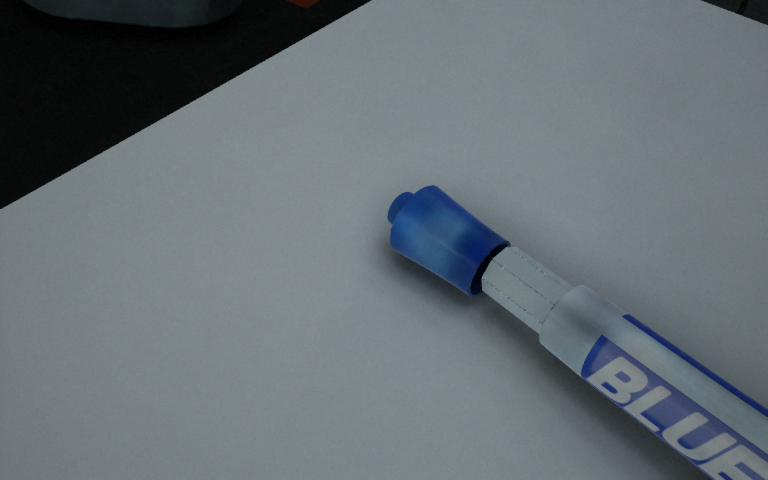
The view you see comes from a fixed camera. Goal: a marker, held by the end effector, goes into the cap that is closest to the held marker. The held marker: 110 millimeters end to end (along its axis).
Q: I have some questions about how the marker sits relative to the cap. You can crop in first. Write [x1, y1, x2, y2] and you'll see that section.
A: [430, 150, 690, 410]
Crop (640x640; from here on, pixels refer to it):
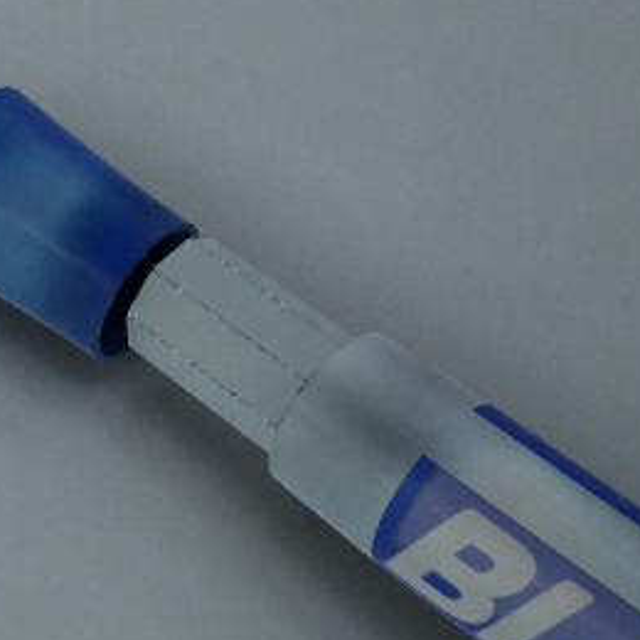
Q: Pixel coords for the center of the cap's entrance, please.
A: [147, 293]
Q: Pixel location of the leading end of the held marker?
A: [171, 292]
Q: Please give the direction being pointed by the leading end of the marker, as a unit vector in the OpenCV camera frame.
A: [-0.66, -0.52, 0.53]
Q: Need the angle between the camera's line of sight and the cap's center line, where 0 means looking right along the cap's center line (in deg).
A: 70.7
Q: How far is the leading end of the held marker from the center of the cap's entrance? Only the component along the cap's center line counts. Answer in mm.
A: 2 mm
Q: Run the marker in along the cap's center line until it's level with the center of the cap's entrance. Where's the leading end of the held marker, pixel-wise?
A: [154, 280]
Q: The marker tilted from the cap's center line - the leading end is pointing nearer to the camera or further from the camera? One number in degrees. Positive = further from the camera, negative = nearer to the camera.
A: 5.9
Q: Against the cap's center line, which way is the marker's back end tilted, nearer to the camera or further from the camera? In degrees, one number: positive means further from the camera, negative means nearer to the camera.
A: -5.9
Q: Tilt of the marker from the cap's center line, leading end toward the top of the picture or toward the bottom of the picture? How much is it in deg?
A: 1.7° up
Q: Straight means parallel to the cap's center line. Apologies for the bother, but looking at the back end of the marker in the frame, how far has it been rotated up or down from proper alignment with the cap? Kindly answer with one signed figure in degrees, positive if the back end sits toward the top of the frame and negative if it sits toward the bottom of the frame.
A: -1.7°
